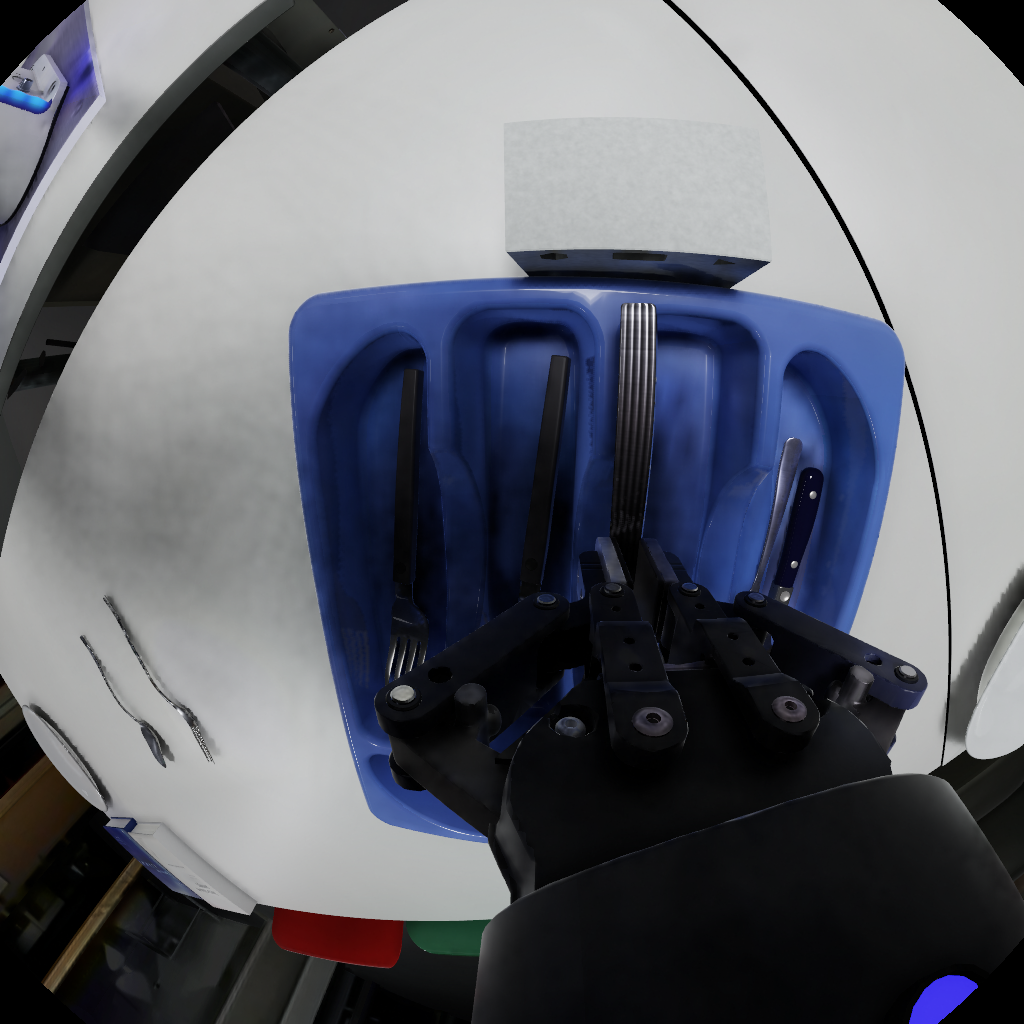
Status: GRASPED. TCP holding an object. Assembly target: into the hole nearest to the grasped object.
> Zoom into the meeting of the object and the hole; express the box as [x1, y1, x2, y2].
[480, 160, 750, 430]
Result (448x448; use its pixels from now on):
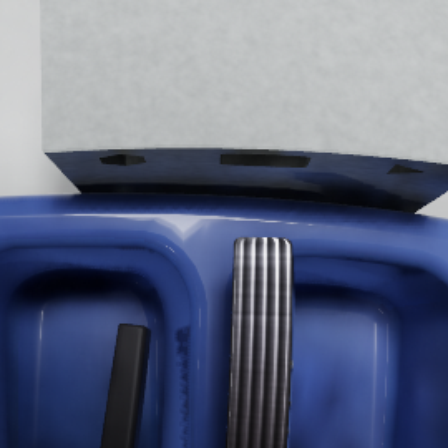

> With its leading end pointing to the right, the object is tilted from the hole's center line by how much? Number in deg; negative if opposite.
1.4

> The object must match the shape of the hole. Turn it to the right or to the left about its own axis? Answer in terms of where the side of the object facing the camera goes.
right

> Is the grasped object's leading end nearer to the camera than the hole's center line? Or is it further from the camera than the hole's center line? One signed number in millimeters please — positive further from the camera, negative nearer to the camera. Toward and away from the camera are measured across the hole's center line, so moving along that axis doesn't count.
-2.0

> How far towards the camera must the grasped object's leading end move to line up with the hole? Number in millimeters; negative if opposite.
-2.0

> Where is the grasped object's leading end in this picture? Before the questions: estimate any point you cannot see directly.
(264,238)

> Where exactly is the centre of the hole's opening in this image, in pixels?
(264,160)

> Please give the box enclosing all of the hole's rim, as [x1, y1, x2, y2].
[219, 153, 310, 167]

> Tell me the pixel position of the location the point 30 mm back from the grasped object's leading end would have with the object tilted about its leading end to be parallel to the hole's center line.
(263,385)

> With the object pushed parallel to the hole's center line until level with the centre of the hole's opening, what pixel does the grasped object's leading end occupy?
(262,158)
